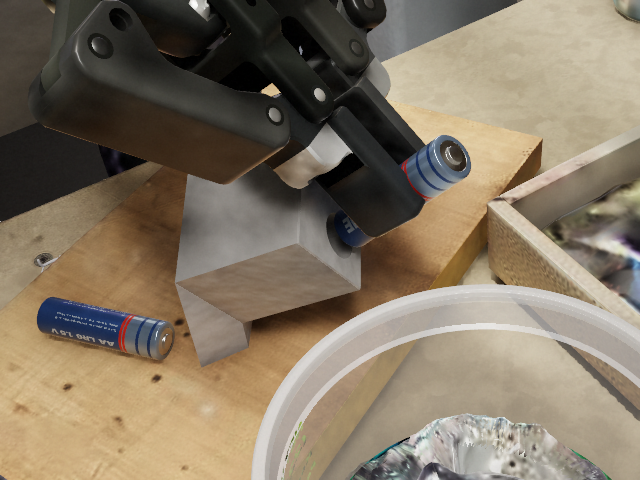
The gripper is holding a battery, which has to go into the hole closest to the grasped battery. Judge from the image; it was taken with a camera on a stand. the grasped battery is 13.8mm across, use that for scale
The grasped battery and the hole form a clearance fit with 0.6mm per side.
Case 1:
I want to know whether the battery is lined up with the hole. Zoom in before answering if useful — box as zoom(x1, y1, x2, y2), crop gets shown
zoom(280, 120, 550, 390)
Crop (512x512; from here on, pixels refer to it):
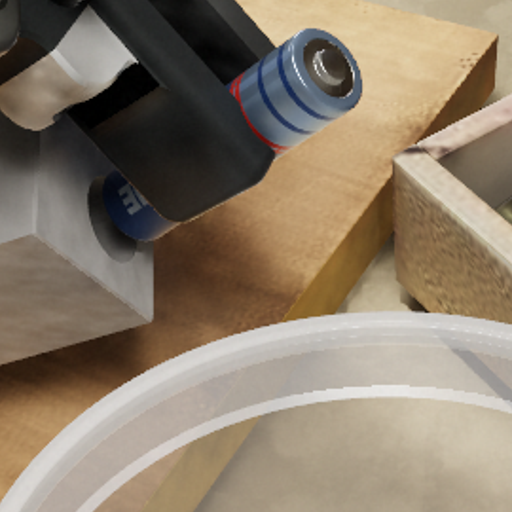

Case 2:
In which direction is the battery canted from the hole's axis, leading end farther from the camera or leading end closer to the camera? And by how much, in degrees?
farther, 19°

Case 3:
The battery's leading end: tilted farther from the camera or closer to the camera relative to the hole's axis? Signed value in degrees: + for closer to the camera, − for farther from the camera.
-19

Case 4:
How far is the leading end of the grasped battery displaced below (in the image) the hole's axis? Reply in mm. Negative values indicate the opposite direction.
-1.3

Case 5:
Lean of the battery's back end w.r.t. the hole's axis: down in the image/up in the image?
up

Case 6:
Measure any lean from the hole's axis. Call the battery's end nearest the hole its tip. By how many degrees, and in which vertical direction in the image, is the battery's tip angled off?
12° down

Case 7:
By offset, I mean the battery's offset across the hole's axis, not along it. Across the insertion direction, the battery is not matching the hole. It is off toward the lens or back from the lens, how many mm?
Back from the lens, 4.4 mm.

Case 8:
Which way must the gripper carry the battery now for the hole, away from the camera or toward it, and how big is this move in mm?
Toward the camera, 4.4 mm.
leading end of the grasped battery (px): (134, 204)
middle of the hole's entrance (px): (112, 219)
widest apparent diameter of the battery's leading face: 83 px
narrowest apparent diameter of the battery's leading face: 59 px
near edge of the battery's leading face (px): (106, 216)
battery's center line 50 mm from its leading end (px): (332, 65)
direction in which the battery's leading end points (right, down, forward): [-0.55, 0.40, 0.73]
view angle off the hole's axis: 62°
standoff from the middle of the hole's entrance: 2.4 mm
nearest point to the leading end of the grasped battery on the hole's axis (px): (125, 215)
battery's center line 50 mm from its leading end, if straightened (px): (411, 115)
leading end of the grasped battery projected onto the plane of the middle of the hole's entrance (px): (122, 208)
